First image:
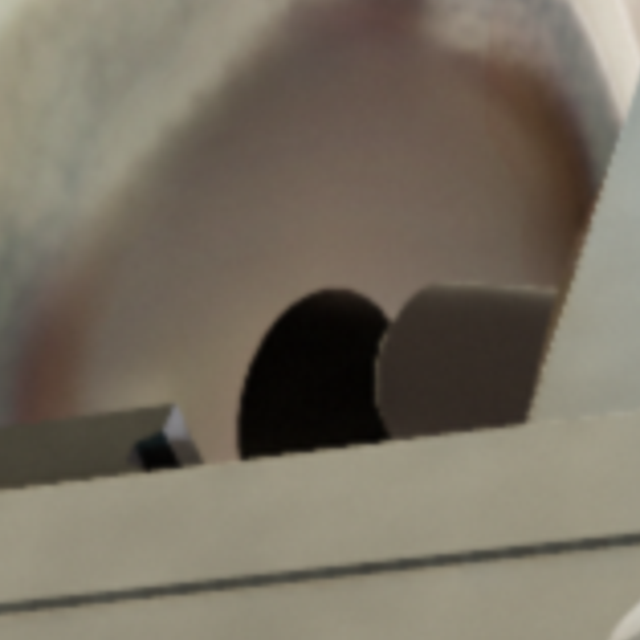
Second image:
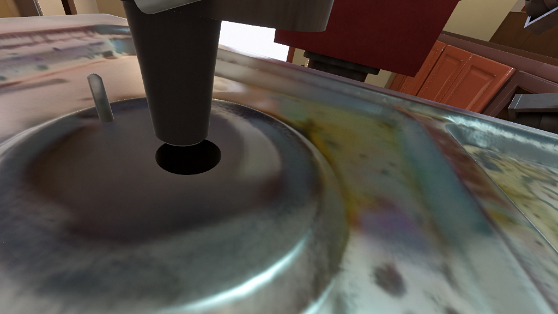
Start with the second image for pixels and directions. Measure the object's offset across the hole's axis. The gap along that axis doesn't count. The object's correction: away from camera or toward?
Away from the camera.
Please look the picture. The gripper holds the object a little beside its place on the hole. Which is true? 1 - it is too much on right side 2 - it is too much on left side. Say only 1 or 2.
2
